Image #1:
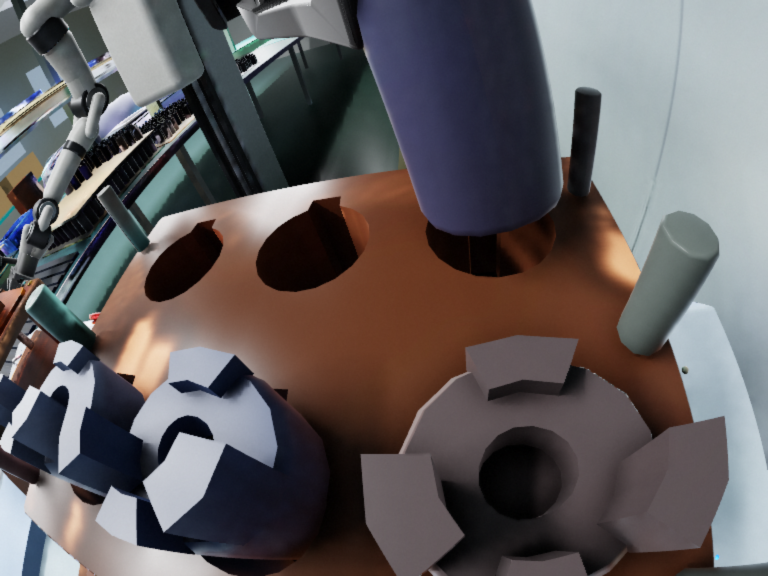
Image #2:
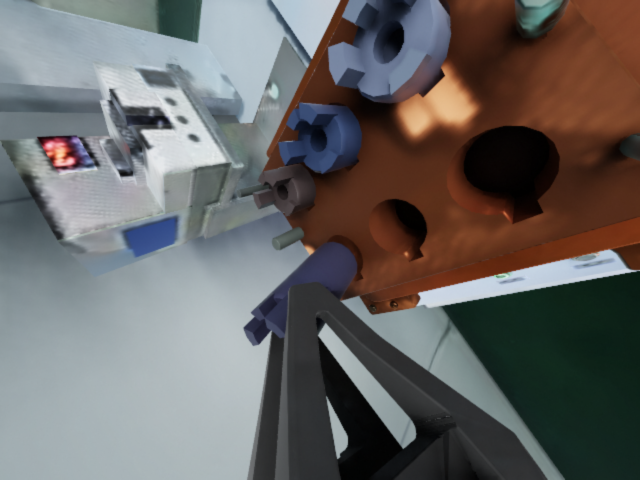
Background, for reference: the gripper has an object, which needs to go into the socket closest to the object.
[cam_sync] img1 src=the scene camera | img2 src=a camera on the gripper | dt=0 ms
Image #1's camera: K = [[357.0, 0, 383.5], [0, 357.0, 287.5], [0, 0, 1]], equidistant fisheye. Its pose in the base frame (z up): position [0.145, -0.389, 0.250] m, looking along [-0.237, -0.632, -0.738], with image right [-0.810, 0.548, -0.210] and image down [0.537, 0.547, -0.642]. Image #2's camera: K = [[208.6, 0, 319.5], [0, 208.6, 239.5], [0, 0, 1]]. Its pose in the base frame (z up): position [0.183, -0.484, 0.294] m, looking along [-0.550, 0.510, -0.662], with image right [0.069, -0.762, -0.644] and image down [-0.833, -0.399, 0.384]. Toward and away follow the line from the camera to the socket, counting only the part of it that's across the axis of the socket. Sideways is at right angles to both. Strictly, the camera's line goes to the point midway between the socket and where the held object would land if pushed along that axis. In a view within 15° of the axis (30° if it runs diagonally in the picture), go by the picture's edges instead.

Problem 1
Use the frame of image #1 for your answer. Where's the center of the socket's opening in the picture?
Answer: x=489, y=220

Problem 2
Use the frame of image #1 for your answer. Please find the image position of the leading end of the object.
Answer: x=492, y=198

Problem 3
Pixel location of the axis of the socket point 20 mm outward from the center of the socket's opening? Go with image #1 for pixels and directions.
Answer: x=486, y=139

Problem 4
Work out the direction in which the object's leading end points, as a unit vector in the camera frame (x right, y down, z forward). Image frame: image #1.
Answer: [0.33, 0.73, 0.60]

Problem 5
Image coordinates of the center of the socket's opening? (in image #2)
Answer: x=345, y=258

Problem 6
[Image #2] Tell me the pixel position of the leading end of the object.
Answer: x=335, y=261

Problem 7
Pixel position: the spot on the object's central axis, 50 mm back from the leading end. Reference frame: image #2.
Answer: x=288, y=319

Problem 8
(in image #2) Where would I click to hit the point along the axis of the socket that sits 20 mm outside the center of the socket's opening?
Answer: x=325, y=273

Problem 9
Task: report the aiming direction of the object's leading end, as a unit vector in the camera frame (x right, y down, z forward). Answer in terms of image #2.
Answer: [0.48, -0.44, 0.76]

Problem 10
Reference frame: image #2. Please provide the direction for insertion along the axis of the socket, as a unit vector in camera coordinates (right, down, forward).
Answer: [0.64, -0.38, 0.66]

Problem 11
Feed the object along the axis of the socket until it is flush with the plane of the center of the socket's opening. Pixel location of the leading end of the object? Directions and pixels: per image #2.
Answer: x=342, y=256

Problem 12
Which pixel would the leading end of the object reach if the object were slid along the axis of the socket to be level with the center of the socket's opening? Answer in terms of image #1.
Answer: x=492, y=226

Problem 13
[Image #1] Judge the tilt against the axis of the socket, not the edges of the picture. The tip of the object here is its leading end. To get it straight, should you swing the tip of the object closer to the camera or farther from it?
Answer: farther

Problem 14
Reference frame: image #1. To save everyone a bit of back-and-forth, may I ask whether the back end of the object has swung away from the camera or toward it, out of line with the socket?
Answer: Away

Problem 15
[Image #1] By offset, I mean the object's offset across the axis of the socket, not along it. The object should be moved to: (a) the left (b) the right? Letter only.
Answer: a

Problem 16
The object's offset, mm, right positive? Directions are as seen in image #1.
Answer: 1 mm

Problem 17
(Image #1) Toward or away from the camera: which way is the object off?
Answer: Toward the camera
